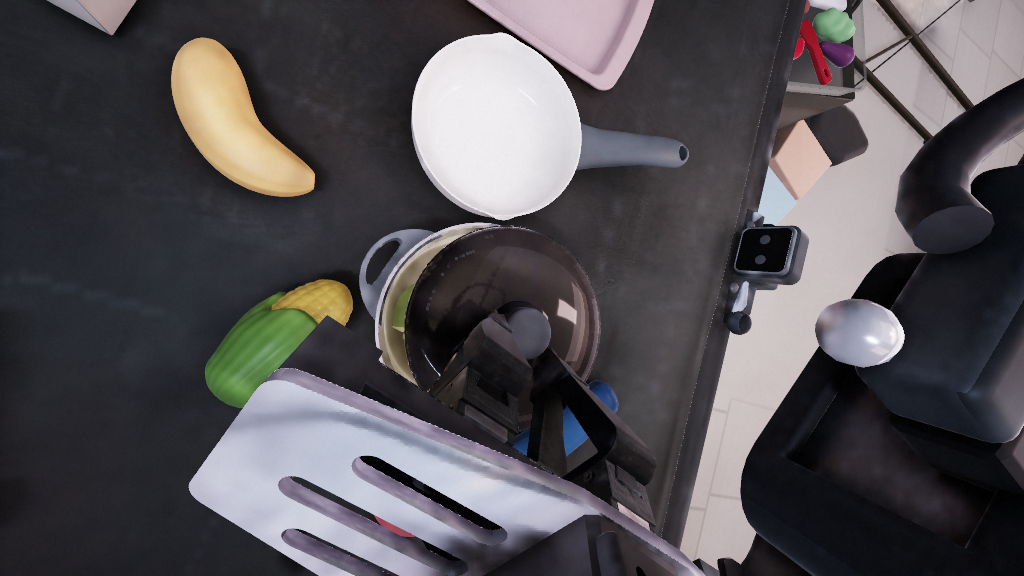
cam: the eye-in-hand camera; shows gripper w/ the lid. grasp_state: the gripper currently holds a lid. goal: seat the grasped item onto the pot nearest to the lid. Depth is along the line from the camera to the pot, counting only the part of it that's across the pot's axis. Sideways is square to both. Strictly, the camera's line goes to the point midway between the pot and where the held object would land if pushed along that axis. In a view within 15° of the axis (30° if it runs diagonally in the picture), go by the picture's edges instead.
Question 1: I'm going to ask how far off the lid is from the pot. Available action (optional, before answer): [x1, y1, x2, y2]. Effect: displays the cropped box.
[230, 60, 680, 510]
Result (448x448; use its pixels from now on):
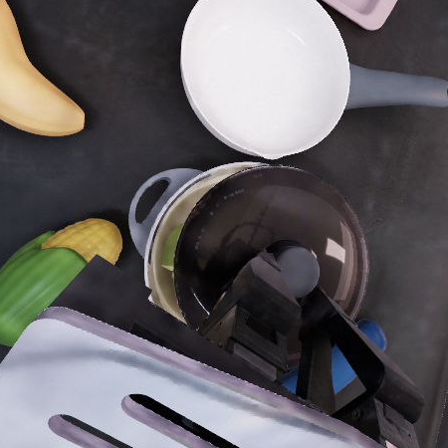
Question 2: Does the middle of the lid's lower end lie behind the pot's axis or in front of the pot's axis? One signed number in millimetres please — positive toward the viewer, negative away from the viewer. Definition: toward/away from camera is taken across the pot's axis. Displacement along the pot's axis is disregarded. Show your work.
Leading end at [276, 266], pot at [253, 265]
Gap along the axis ≈ 3.6 mm
Pushed straight on, it lands at [274, 266]
Its miss has a component of 20.4 px away from the viewer
Scale that way ≈ 1.65 px/mm
Offset = 20.4 / 1.65 = 12.4 mm
So: -12.4
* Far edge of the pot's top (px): [339, 294]
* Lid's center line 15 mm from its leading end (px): [286, 268]
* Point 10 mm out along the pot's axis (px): [258, 266]
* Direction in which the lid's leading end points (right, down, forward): [-0.35, 0.02, 0.94]
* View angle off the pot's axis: 17 degrees
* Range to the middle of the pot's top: 21.9 cm
